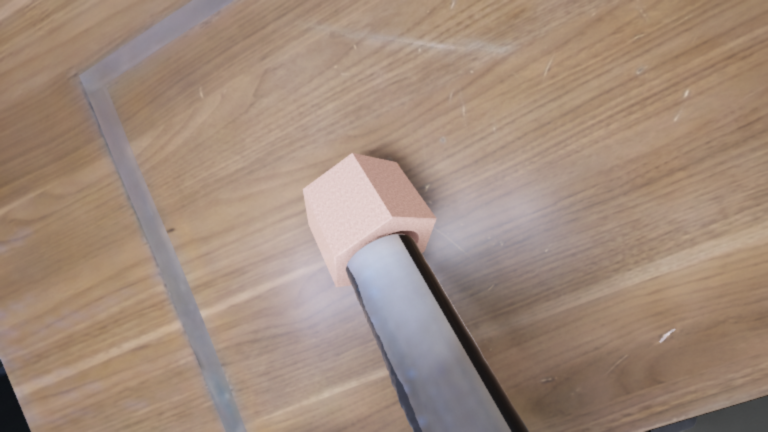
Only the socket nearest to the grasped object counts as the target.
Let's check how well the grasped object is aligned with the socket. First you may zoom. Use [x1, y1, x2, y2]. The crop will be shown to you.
[310, 162, 580, 432]
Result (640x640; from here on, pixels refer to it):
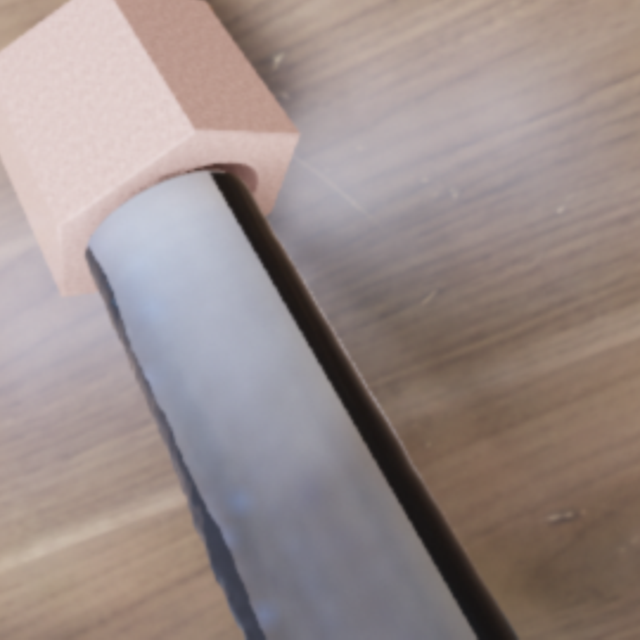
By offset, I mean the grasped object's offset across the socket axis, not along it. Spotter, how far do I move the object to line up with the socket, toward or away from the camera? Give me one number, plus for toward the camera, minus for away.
-7 mm
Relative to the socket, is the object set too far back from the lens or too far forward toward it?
Too far forward toward the lens, 7 mm.
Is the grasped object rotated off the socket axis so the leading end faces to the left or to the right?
Right
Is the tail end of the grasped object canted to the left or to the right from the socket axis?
Left
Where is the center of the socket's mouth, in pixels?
[179, 218]
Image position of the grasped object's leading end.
[165, 220]
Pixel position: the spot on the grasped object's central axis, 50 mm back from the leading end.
[256, 395]
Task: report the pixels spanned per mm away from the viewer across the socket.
1.5
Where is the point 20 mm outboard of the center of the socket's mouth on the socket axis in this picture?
[214, 279]
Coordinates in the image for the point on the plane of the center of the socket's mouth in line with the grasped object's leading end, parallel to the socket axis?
[162, 215]
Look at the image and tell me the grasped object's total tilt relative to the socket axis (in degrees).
2 degrees
